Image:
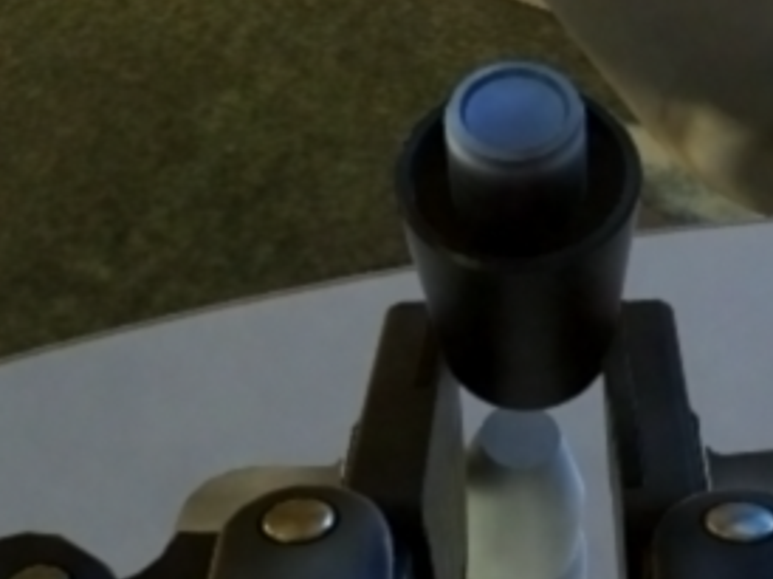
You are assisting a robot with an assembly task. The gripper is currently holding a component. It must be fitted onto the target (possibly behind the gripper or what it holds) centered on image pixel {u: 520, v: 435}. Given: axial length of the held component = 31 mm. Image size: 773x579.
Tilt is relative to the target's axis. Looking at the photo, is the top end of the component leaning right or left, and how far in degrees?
Left, 4.5°
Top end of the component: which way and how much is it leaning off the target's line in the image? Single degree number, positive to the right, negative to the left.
-4.5°
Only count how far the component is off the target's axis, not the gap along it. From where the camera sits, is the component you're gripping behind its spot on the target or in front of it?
In front
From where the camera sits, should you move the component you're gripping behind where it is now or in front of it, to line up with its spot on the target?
Behind
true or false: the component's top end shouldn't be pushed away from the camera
false
